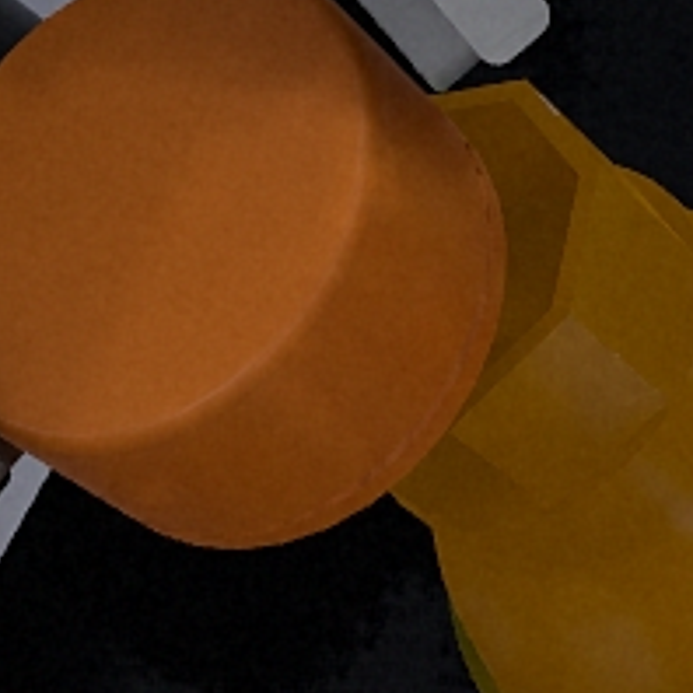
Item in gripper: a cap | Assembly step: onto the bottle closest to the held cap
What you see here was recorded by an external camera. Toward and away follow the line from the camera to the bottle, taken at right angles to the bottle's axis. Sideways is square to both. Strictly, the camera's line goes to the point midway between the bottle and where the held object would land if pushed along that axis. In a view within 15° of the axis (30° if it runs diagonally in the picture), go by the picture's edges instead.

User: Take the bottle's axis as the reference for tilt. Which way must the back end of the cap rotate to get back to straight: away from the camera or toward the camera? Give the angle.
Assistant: Away from the camera, 10°

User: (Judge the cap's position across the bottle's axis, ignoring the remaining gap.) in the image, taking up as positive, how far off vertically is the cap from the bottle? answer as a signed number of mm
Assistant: -8.2 mm

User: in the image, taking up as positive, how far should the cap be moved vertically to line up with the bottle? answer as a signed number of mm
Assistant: +8.2 mm

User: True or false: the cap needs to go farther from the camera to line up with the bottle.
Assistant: False

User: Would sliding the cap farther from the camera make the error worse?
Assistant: Yes

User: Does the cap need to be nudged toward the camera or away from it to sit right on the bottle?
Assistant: Toward it
